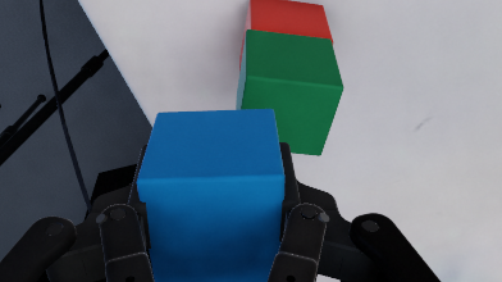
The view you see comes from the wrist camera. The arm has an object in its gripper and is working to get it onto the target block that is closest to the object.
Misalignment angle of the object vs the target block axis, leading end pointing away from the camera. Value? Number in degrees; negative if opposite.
10.7
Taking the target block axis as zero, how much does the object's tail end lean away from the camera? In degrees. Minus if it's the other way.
-10.7
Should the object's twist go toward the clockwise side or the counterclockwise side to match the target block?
clockwise
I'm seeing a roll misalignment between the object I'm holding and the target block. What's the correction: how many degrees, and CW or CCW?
9.0° CW
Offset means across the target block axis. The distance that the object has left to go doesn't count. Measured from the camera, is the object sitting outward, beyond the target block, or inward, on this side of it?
Inward
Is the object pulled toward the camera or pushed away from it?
pulled
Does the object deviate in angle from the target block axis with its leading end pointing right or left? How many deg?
left, 1.2°
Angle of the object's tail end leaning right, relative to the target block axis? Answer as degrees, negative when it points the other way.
1.2
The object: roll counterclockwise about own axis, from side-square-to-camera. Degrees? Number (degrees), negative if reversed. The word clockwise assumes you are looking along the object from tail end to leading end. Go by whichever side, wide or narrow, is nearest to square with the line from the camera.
5.6
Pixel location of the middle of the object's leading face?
[218, 159]
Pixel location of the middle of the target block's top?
[286, 120]
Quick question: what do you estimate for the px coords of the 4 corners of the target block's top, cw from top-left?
[246, 77], [345, 87], [321, 157], [234, 149]
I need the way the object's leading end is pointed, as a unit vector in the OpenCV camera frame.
[0.00, -0.53, 0.85]
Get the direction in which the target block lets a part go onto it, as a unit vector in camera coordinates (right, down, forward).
[0.01, -0.68, 0.73]
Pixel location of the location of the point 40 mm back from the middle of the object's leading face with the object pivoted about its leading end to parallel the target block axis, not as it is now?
[215, 233]
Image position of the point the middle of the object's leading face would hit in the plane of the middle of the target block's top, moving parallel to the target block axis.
[221, 98]
